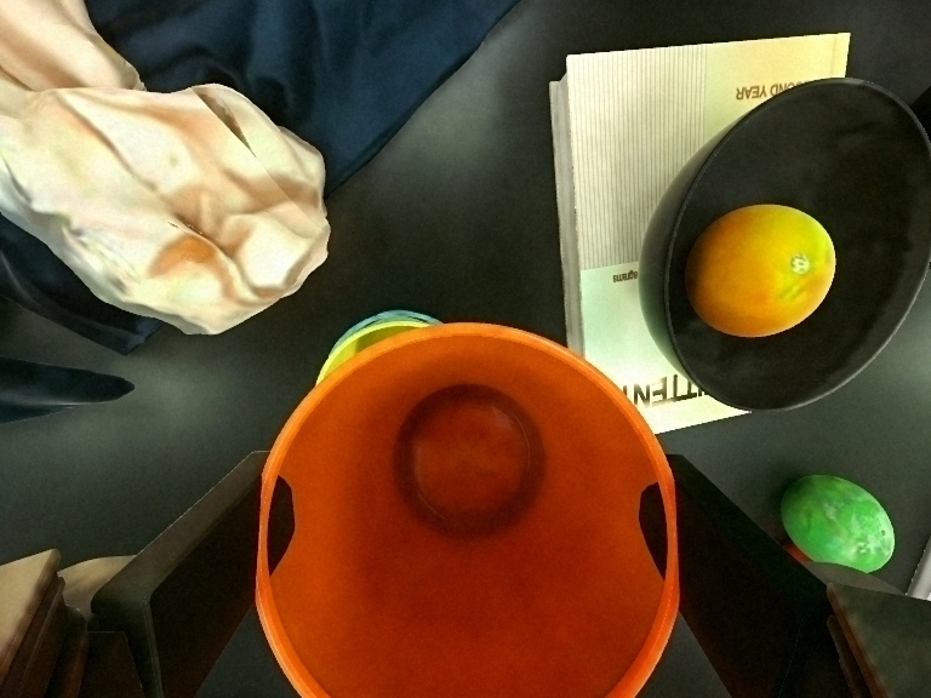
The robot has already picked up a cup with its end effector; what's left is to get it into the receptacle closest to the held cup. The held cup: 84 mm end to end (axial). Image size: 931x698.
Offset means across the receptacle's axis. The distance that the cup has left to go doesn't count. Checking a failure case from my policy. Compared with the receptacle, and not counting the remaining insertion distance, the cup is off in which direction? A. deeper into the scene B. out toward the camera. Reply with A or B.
A

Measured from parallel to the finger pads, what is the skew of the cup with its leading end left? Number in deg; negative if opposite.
-1

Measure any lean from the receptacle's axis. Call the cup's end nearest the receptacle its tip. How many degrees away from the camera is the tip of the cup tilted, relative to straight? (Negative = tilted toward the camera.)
22°

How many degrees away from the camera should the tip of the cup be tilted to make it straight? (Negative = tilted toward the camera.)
-22°

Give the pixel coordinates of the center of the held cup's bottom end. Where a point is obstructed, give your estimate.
[468, 457]

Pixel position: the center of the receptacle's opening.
[403, 405]

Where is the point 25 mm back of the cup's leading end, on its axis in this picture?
[467, 470]

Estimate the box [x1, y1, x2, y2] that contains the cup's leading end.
[401, 390, 535, 526]

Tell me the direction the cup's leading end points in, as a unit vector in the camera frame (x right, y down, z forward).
[0.01, 0.11, 0.99]

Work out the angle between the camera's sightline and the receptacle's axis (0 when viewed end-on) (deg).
22

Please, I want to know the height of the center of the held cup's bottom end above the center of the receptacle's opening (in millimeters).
33.8

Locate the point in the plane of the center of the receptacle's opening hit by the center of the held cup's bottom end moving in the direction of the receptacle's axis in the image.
[454, 421]
